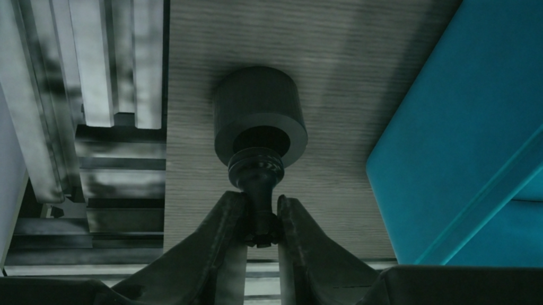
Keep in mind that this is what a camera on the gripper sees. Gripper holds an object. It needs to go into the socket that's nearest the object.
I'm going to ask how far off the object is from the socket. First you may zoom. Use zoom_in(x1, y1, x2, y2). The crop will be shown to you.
zoom_in(200, 80, 390, 270)
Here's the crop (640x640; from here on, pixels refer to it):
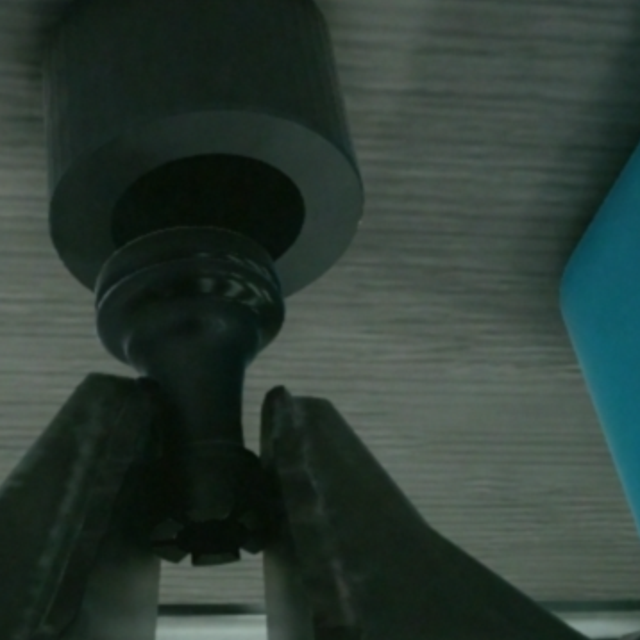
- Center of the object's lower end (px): [186, 279]
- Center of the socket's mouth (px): [208, 221]
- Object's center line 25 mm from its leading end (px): [210, 514]
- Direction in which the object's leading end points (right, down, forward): [-0.10, -0.80, 0.60]
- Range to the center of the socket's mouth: 15.9 cm
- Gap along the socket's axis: 8 mm
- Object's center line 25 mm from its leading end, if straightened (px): [211, 505]
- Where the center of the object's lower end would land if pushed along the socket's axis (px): [179, 219]
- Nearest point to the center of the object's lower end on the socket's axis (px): [215, 281]
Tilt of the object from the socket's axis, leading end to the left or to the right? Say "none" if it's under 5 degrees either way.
none
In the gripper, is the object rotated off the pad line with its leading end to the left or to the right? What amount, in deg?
Left, 6 degrees
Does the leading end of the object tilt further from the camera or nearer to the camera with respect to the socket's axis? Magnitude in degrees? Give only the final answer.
Nearer, 4 degrees
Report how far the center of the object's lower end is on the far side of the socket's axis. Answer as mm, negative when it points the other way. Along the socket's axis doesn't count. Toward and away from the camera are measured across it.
-1
